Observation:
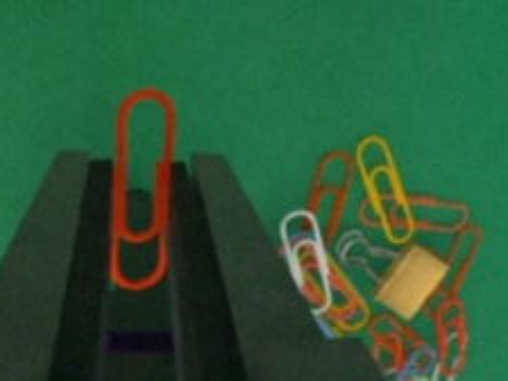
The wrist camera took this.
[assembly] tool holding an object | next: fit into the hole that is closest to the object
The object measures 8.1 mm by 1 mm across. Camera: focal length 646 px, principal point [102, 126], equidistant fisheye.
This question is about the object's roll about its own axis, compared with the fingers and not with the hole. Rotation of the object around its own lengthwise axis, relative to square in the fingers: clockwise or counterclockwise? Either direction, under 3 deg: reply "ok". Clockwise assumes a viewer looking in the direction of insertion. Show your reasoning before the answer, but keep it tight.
Across its leading end, its midline runs from [116, 291] to [158, 286]
Square in the fingers, that would run from [115, 288] to [159, 289]
So it's rolled about 15° counterclockwise
Answer: counterclockwise

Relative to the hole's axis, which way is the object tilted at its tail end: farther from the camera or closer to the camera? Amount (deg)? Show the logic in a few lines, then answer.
If it were straight, the object would be seen about 57° from end-on
It's seen about 58° from end-on
Its tail end leans 58 - 57 = 1° farther from the camera, so its leading end points closer to the camera
Answer: farther, 1 deg

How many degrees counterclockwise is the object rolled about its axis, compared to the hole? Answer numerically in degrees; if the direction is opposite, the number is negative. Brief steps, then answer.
Across its leading end, its midline runs from [116, 291] to [158, 286]
Matched to the hole, that would run from [115, 289] to [159, 289]
So it's rolled about 13° counterclockwise
Answer: 13

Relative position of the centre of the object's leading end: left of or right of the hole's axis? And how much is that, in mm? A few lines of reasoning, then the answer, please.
Leading end at [137, 289], hole at [146, 341]
Gap along the axis ≈ 8.7 mm
Pushed straight in, it lands at [135, 340]
Its miss has a component of 11.2 px left
Scale that way ≈ 7.11 px/mm
Offset = 11.2 / 7.11 = 1.6 mm
Answer: left, 1.6 mm

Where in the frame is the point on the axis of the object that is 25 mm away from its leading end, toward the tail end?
[142, 110]

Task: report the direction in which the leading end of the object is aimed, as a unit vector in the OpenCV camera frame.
[0.00, 0.95, 0.31]

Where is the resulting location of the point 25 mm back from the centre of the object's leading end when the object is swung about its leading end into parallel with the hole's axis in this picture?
[143, 110]

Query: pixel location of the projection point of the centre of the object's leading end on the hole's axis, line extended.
[149, 290]
